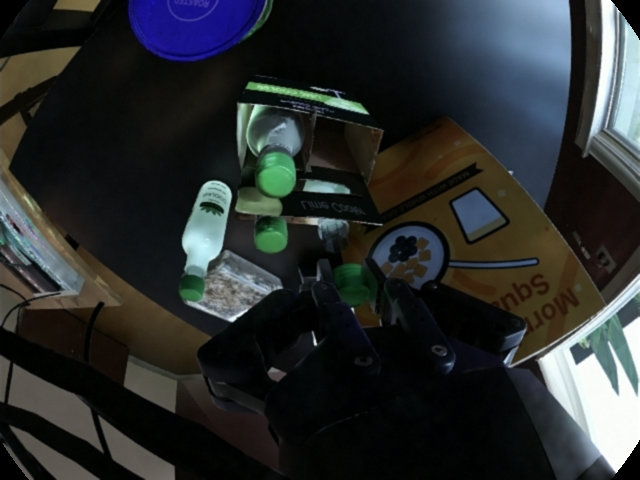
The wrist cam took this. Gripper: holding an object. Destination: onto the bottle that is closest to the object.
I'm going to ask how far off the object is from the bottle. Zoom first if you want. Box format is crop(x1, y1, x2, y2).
crop(260, 180, 390, 310)
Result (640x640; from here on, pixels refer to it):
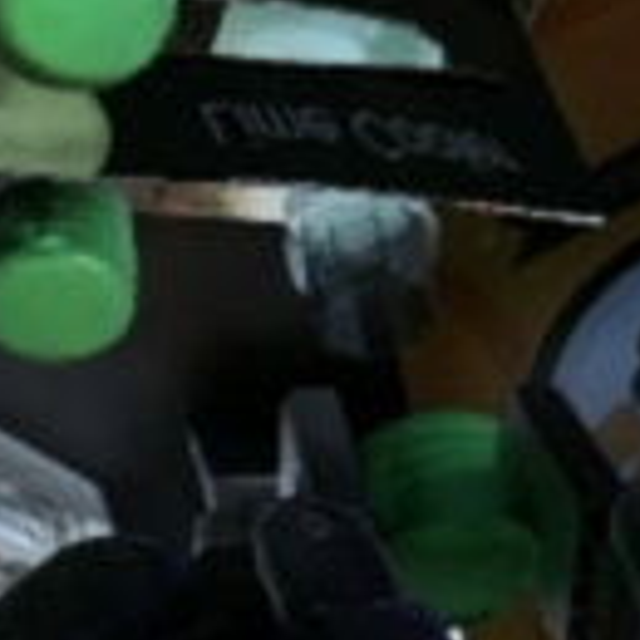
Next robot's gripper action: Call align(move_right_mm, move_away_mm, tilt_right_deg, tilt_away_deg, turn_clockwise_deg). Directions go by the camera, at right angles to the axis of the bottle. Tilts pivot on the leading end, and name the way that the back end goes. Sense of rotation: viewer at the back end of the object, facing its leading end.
align(-2.7, 10.9, 1, 5, 0)
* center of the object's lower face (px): [430, 472]
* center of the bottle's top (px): [377, 318]
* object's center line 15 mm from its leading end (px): [448, 563]
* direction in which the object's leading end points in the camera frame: [-0.08, -0.67, 0.74]
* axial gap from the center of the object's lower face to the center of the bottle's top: 37.9 mm
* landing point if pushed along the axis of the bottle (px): [384, 268]
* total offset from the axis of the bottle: 11.2 mm
